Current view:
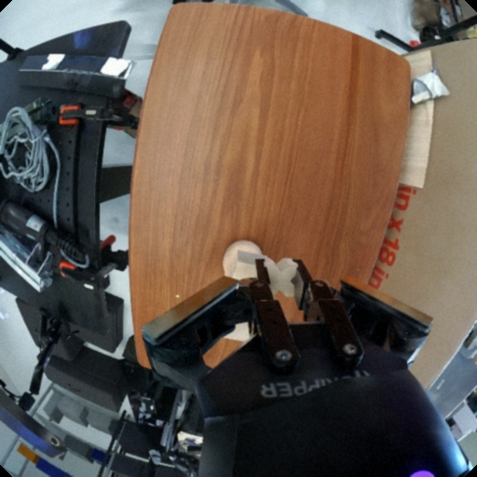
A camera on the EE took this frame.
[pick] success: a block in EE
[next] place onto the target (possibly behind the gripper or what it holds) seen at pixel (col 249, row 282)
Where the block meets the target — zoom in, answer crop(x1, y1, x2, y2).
crop(190, 200, 330, 340)
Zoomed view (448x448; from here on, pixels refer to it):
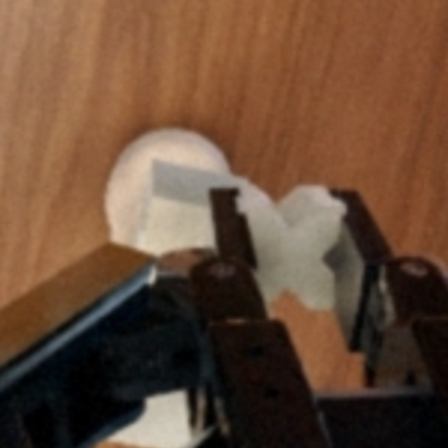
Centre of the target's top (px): (191, 264)
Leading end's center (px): (273, 231)
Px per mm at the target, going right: 3.7
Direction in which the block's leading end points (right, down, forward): [0.01, -0.09, 1.00]
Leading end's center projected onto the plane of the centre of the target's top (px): (267, 212)
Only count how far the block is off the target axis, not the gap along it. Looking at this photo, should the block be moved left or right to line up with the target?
It should be moved left.
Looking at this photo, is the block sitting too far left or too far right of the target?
It's sitting too far right.
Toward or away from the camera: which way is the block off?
Toward the camera
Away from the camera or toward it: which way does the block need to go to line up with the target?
away
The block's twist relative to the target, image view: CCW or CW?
CCW
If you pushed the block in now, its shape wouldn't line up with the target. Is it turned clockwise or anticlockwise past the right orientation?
It's turned anticlockwise past it.
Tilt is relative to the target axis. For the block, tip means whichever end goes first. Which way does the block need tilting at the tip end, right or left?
Right
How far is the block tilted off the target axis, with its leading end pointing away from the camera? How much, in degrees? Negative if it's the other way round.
13
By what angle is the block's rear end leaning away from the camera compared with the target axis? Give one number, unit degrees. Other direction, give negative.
-13
